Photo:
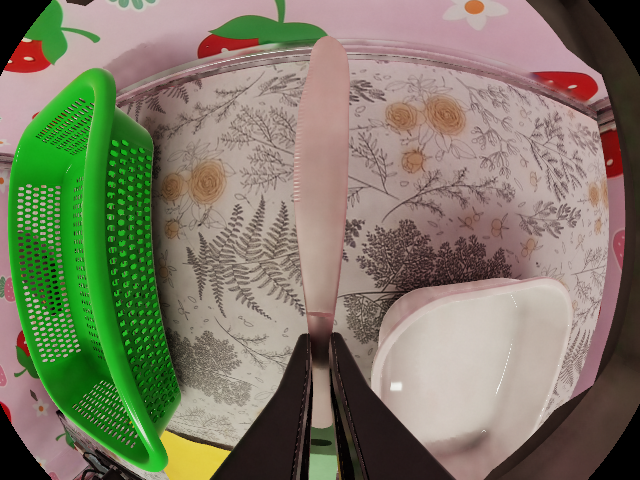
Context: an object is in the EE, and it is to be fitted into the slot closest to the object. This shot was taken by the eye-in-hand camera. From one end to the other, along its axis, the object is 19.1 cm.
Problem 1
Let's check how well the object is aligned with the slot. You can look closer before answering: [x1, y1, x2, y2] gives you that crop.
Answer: [260, 300, 420, 460]
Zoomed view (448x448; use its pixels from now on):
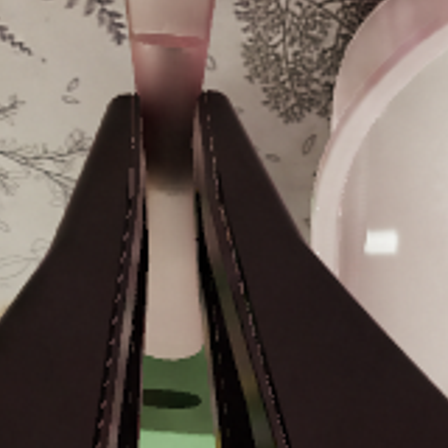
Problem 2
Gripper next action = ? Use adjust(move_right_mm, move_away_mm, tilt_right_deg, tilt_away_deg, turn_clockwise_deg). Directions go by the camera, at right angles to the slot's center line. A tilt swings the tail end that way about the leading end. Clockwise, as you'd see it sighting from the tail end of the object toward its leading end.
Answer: adjust(-0.1, 5.0, 0, 17, 0)
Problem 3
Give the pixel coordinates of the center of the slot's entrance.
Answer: [164, 398]
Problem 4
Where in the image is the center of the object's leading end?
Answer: [166, 356]
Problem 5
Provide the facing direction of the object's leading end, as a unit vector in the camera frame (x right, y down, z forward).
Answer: [-0.01, 0.93, 0.36]
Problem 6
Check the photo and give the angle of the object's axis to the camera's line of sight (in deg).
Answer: 25.7 deg
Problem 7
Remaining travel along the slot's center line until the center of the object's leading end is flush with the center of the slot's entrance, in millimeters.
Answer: 22.4 mm
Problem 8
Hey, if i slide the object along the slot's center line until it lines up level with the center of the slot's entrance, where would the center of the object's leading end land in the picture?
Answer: [164, 413]
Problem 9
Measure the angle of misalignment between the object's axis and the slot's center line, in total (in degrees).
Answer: 17.4 deg
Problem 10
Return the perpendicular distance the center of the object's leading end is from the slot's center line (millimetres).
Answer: 5.0 mm
